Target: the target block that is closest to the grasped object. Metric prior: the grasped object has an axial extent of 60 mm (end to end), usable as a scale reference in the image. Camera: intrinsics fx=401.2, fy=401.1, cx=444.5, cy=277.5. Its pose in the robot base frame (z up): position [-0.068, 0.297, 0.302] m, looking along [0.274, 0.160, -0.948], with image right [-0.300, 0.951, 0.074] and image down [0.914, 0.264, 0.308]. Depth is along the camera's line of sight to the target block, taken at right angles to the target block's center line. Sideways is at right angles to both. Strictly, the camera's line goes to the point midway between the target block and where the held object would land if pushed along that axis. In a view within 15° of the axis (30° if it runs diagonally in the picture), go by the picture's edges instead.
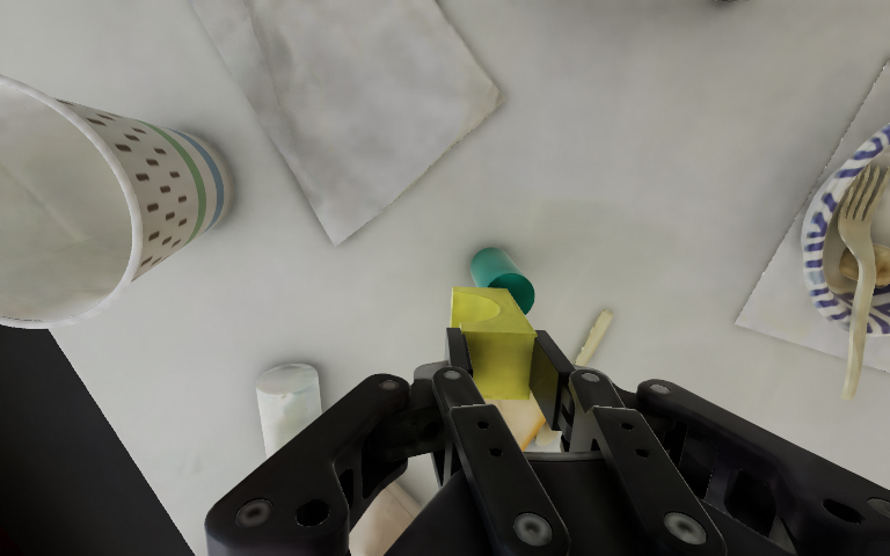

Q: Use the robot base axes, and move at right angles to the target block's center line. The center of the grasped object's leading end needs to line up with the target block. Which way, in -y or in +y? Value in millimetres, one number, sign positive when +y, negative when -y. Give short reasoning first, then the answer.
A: Move right ≈ 19.0 mm, along [-0.70, 0.71, 0.00]
Move away from the camera ≈ 2.2 mm, along [0.71, 0.70, 0.00]
y: 19.0 × 0.71 + 2.2 × 0.7 = 15.0 mm
Answer: 15.0

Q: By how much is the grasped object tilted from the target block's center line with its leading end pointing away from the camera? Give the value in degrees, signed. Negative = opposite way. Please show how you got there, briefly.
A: If it were straight, the grasped object would be seen about 25° from end-on
It's seen about 22° from end-on
Its tail end leans 25 - 22 = 3° towards the camera, so its leading end points away from the camera
Answer: 3

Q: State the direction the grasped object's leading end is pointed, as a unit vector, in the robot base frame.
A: [0.03, 0.04, -1.00]

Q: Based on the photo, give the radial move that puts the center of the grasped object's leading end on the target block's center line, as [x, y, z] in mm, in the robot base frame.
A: [-11.7, 15.1, 0.0]

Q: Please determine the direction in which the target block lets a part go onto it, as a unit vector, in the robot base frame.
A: [0.00, 0.00, -1.00]

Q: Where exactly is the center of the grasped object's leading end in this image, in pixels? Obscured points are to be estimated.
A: [477, 313]

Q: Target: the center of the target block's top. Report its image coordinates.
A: [509, 298]

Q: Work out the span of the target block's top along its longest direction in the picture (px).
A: 52 px

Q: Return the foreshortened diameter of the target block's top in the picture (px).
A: 47 px

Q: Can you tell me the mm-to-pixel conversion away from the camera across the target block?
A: 1.7

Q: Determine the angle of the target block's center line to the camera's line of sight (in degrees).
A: 25 degrees

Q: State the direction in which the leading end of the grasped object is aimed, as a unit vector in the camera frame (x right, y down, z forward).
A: [-0.05, -0.27, 0.96]

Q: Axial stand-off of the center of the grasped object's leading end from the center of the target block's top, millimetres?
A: 3.6 mm

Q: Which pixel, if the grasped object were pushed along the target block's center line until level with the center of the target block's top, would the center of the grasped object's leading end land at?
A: [476, 310]
